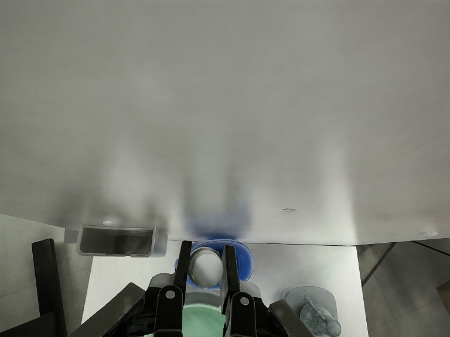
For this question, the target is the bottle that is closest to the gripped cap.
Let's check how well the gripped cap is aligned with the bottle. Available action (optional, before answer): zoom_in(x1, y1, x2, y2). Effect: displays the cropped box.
zoom_in(140, 190, 270, 320)
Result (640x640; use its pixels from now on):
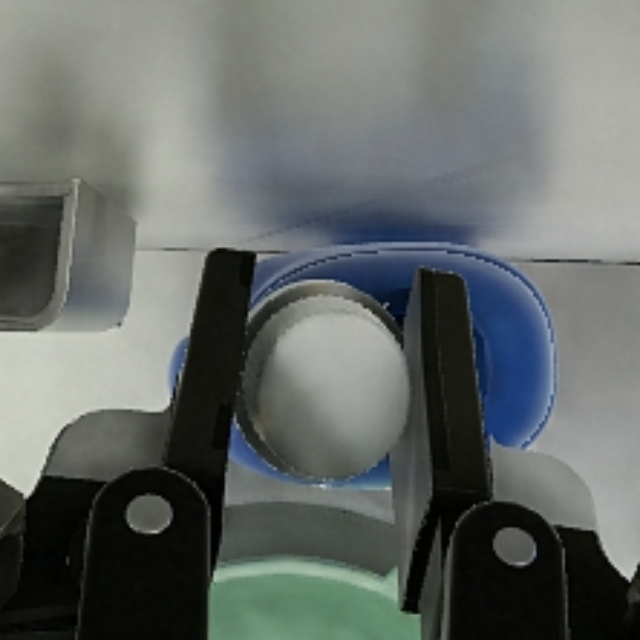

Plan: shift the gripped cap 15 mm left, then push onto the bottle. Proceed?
Not yet. That move goes the wrong way. Swing the gripped cap's rear end 4° left and 3° up in the image, pivoting on its leading end. Move the gripped cap 15 mm right. Then slide it straight on.
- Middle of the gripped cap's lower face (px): [316, 374]
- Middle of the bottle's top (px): [420, 370]
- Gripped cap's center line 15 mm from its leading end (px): [326, 384]
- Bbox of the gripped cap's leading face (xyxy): [226, 279, 405, 472]
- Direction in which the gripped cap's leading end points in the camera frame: [-0.16, 0.27, 0.95]

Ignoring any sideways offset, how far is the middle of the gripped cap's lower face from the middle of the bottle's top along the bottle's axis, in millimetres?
Can't tell exactly from nearly end-on: about 0 to 18 mm. A side view would settle it.
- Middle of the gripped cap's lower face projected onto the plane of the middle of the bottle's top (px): [316, 373]
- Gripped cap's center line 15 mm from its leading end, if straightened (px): [319, 377]
